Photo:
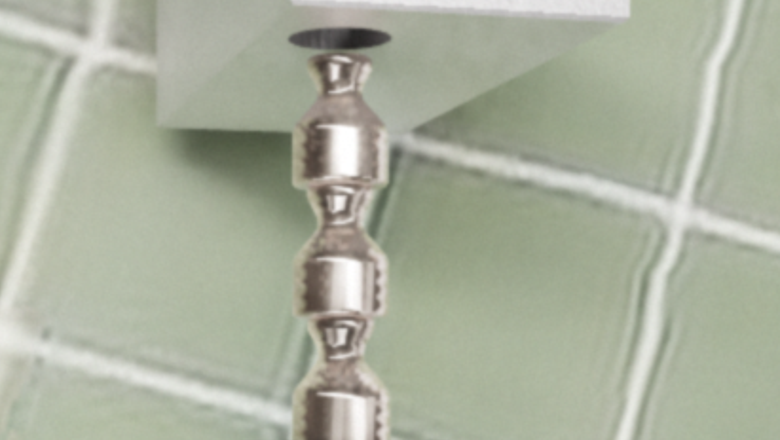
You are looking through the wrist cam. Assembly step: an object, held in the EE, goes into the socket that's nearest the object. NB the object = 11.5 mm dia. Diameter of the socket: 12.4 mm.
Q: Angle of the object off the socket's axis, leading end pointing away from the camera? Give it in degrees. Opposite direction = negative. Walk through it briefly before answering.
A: If it were straight, the object would be seen about 78° from end-on
It's seen about 78° from end-on
Its tail end leans 78 - 78 = 0°
Final answer: 0
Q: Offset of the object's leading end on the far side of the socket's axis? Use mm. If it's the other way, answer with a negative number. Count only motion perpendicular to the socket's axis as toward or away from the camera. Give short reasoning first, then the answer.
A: Leading end at [339, 58], socket at [339, 38]
Gap along the axis ≈ 1.4 mm
Pushed straight in, it lands at [339, 47]
Its miss has a component of 8.1 px further from the camera
Scale that way ≈ 1.77 px/mm
Offset = 8.1 / 1.77 = 4.6 mm
Final answer: 4.6
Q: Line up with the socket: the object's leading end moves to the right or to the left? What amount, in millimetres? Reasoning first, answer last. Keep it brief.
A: Leading end at [339, 58], socket at [339, 38]
Gap along the axis ≈ 1.4 mm
Pushed straight in, it lands at [339, 47]
Its miss has a component of 0.4 px to the left
Scale that way ≈ 8.3 px/mm
Offset = 0.4 / 8.3 = 0.0 mm
Final answer: 0.0 mm
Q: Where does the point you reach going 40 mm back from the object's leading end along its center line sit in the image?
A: [341, 388]
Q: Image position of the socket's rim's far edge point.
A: [339, 49]
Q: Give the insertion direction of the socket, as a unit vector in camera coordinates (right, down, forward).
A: [-0.01, -0.99, 0.12]
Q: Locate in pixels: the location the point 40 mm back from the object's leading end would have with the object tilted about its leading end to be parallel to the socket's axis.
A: [343, 388]
